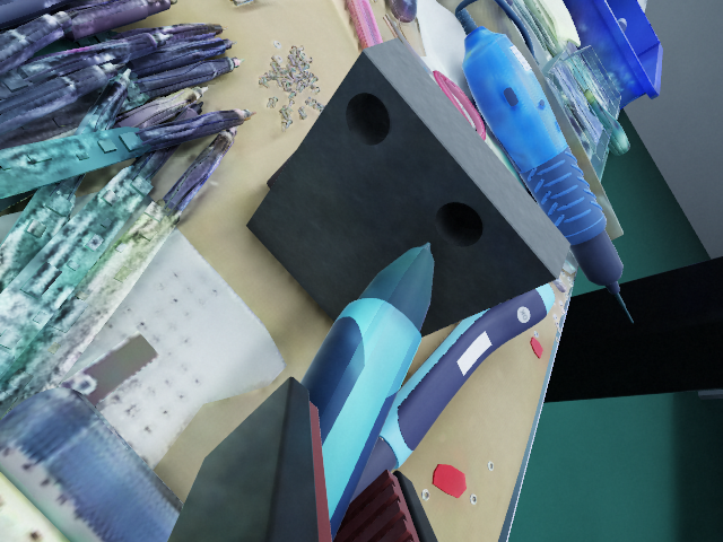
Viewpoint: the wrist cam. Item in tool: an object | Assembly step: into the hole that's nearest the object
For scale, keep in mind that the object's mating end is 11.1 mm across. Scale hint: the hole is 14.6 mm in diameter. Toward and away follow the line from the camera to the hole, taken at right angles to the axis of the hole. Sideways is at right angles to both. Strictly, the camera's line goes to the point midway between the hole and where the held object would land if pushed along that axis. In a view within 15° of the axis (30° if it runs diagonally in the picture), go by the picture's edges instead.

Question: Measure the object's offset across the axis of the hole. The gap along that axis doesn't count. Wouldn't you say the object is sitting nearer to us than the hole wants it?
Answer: No

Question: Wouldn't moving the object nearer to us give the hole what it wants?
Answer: Yes

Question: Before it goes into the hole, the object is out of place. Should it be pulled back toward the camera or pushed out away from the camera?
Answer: Pulled back

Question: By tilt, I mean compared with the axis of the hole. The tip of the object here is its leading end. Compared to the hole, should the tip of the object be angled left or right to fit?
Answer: Right.

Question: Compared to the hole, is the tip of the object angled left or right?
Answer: Left.

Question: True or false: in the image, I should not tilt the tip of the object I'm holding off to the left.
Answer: True

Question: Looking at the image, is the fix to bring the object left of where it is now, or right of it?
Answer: The fix is to bring it right.

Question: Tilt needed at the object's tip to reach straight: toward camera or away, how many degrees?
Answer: Away, 7.5°

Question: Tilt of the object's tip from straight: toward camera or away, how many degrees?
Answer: Toward, 7.5°

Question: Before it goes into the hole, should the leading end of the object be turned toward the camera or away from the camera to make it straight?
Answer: away
